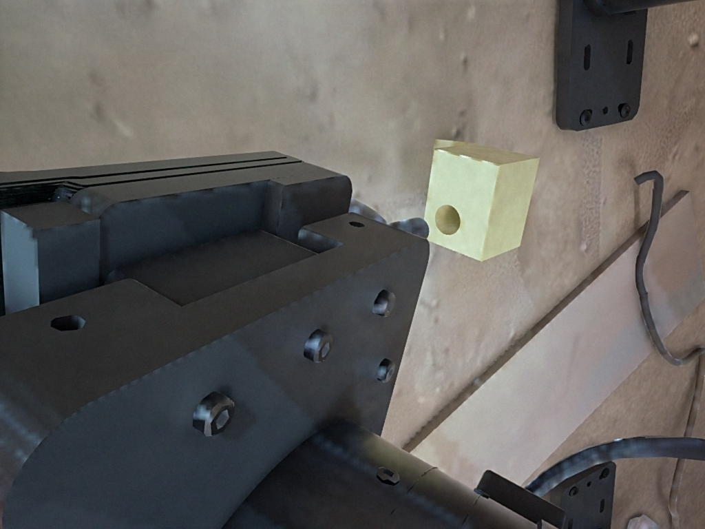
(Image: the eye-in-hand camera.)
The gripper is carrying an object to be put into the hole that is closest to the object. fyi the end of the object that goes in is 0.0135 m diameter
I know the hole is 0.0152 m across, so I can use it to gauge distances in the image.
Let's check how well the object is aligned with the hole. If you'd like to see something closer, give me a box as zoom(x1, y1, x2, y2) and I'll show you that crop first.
zoom(390, 180, 490, 280)
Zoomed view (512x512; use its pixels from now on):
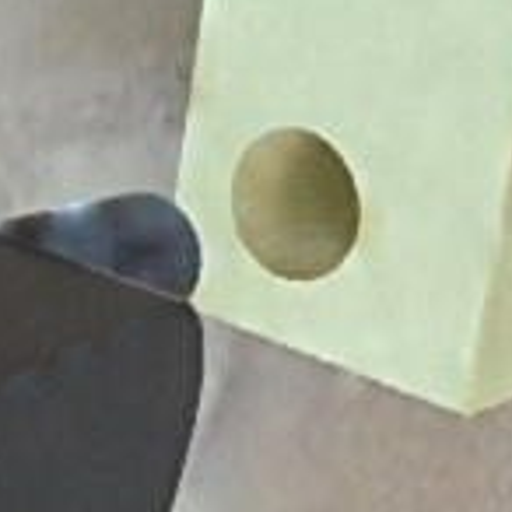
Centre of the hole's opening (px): [294, 205]
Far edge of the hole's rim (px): [233, 222]
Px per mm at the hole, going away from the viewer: 8.4
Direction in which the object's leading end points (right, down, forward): [0.59, -0.22, 0.78]
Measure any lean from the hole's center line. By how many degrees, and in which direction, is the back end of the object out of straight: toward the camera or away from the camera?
9°, toward the camera
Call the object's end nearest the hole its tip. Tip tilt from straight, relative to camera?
9° away from the camera.
